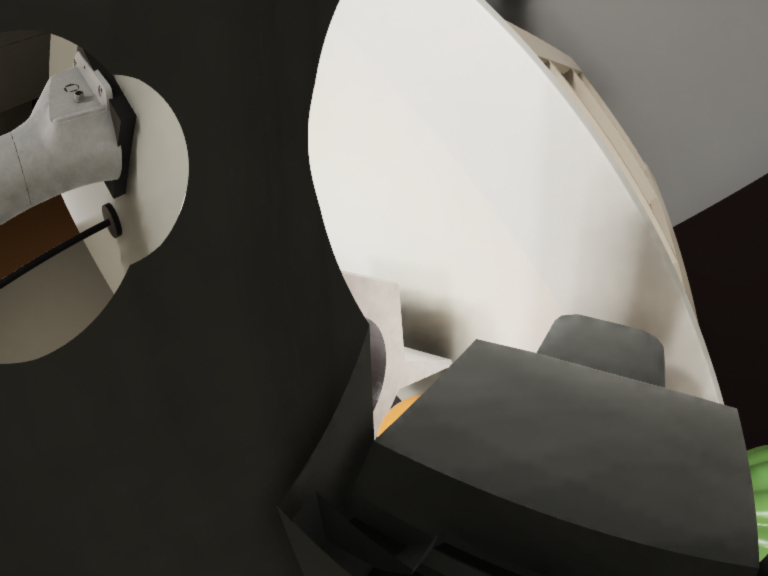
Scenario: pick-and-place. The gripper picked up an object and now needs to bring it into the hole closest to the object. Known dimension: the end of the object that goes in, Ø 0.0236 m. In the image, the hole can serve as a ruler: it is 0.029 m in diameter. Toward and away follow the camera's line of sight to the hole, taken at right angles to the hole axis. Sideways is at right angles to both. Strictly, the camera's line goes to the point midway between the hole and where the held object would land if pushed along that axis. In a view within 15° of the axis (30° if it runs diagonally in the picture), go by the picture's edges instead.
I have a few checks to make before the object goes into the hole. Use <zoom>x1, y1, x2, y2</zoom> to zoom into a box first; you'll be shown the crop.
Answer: <zoom>160, 226, 510, 576</zoom>
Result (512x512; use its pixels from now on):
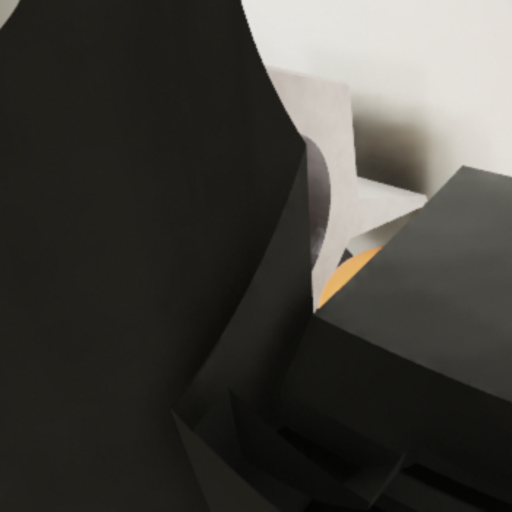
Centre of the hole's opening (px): (271, 238)
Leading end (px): (328, 292)
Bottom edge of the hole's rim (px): (230, 336)
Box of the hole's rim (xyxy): [194, 132, 330, 337]
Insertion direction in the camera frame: [-0.84, -0.17, 0.52]
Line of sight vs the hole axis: 58°
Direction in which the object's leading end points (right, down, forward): [-0.85, -0.17, 0.51]
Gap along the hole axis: 4.7 mm
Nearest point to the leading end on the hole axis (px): (300, 249)
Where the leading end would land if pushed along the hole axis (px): (302, 281)
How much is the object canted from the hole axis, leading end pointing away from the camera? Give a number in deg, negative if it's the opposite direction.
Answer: -1
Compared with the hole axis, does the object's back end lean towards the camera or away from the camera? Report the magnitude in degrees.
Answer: 1° away
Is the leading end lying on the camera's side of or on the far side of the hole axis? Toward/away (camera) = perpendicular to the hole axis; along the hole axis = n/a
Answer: Far side
